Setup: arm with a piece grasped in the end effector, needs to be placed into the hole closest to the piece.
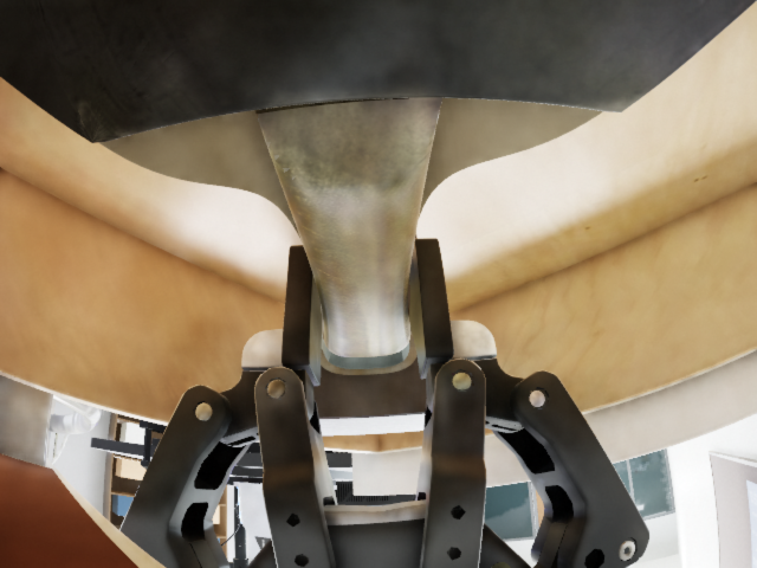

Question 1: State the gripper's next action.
It's lined up and straight, so guide it straight in.
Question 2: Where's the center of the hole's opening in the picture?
(365, 339)
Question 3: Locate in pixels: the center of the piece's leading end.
(365, 331)
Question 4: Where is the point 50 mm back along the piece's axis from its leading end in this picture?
(361, 257)
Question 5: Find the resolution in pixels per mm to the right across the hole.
2.5
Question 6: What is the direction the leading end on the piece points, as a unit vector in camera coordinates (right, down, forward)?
[-0.01, 0.50, 0.87]
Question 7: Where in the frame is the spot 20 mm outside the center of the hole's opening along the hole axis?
(364, 318)
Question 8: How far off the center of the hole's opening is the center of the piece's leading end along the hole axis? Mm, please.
8.0 mm
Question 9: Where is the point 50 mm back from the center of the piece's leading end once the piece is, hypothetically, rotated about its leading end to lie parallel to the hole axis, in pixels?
(363, 255)
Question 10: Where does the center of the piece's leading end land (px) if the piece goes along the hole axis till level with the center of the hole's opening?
(365, 339)
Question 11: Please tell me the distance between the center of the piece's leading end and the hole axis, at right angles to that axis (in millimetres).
0.3 mm
